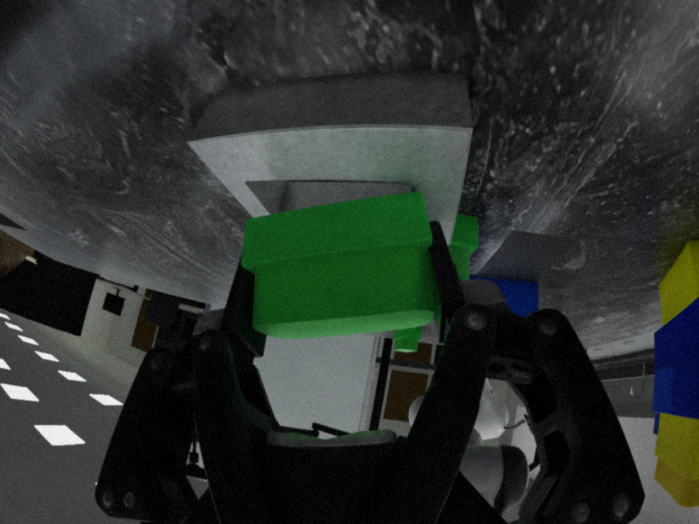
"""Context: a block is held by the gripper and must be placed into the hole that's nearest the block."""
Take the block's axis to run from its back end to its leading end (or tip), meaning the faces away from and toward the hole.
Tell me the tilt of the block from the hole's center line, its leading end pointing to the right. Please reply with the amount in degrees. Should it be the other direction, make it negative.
-12.5
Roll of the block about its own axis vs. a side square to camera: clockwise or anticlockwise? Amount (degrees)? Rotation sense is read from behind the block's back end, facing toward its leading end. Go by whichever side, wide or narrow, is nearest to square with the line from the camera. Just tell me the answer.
anticlockwise, 11.0°
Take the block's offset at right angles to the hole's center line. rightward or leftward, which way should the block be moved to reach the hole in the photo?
leftward
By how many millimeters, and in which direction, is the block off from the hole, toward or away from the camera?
2.5 mm toward the camera
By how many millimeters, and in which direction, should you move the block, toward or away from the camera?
2.5 mm away from the camera
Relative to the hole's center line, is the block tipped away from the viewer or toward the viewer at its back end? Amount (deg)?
toward, 5.6°
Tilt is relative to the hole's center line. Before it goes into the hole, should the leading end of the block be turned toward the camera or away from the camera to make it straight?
toward
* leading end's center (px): [338, 226]
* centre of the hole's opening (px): [330, 204]
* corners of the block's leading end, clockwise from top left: [244, 219], [422, 190], [420, 234], [277, 254]
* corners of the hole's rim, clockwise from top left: [243, 181], [410, 182], [412, 228], [275, 221]
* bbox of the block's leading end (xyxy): [244, 190, 422, 254]
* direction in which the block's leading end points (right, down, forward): [-0.06, -0.91, 0.41]
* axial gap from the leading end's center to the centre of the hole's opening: 10.2 mm
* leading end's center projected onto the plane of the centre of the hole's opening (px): [343, 203]
